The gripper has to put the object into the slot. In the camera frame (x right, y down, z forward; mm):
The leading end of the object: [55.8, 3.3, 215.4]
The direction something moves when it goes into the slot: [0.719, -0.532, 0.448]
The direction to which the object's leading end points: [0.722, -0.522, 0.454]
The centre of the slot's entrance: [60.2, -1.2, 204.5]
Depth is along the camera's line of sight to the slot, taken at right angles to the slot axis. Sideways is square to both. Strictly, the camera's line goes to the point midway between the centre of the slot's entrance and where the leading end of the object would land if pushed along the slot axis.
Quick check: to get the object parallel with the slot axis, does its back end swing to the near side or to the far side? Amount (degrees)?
far side, 1°

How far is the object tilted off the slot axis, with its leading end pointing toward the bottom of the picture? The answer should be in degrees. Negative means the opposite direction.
0

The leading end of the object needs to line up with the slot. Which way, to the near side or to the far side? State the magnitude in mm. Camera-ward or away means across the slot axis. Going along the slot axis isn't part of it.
near side, 12.5 mm
